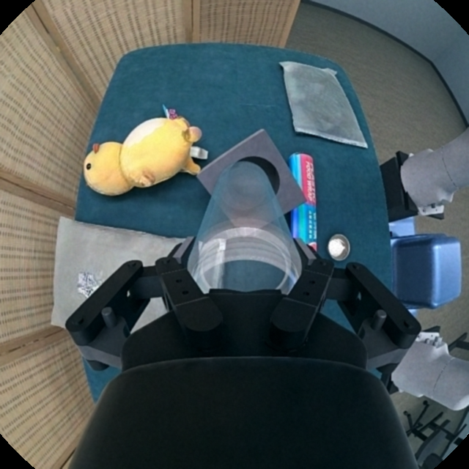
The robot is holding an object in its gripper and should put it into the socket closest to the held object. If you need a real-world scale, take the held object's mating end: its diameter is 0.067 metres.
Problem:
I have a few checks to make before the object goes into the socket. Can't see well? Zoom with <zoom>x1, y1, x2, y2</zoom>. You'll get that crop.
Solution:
<zoom>150, 80, 370, 300</zoom>
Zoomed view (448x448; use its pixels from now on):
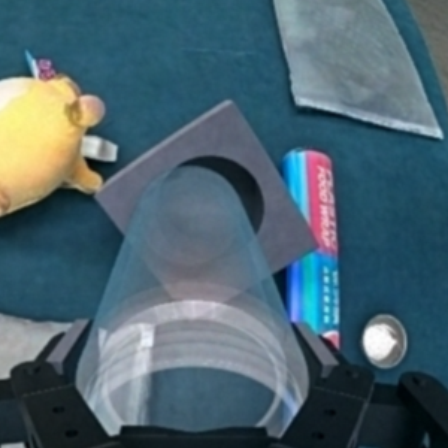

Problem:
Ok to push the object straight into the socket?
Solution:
Not yet. Shift the object 13.1 mm to the right and 2.5 mm nearer to the camera. Then push it straight in.
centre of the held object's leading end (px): (189,216)
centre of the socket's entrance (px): (209,209)
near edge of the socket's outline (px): (206,155)
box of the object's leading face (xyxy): [137, 165, 241, 263]
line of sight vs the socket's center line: 16°
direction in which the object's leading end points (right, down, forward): [0.03, -0.51, 0.86]

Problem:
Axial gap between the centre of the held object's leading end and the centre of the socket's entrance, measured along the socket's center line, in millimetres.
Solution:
Can't tell exactly at this size: about 0 to 15 mm. A closer look would settle it.
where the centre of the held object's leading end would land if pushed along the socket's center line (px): (189,214)
